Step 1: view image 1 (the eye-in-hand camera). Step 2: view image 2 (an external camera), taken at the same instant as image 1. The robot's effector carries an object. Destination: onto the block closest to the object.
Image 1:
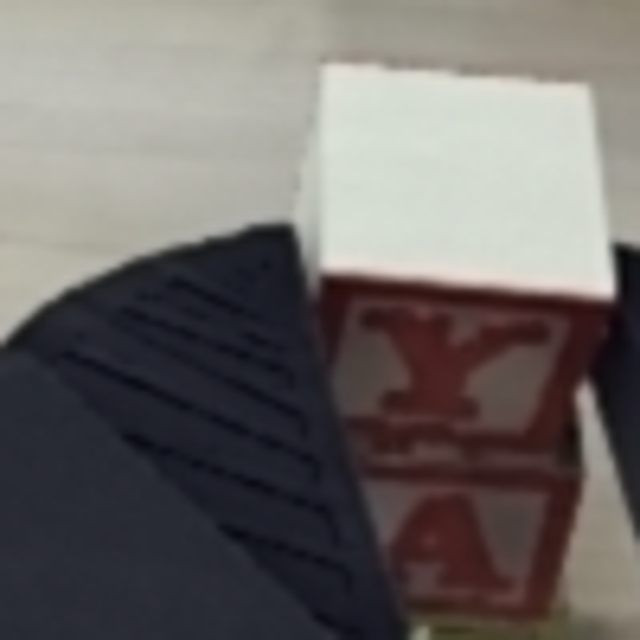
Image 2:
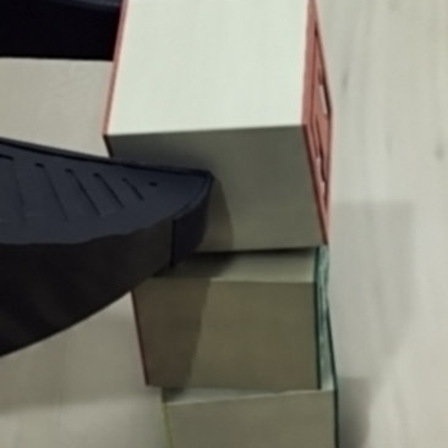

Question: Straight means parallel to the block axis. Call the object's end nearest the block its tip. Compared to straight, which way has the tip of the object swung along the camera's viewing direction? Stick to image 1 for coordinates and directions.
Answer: Away from the camera
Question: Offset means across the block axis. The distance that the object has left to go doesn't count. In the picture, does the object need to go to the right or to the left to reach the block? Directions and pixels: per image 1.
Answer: It needs to go to the right.
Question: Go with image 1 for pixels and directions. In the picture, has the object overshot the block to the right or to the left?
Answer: It has overshot to the left.
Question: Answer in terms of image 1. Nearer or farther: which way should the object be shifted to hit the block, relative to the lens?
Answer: Nearer
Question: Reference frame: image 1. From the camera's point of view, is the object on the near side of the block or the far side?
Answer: The far side.
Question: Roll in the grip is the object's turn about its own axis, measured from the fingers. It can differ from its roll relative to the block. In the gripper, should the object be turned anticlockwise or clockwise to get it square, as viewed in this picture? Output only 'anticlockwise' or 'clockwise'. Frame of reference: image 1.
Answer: anticlockwise
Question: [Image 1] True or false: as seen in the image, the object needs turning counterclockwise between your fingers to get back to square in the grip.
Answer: True
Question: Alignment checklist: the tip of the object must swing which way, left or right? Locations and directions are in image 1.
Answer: right
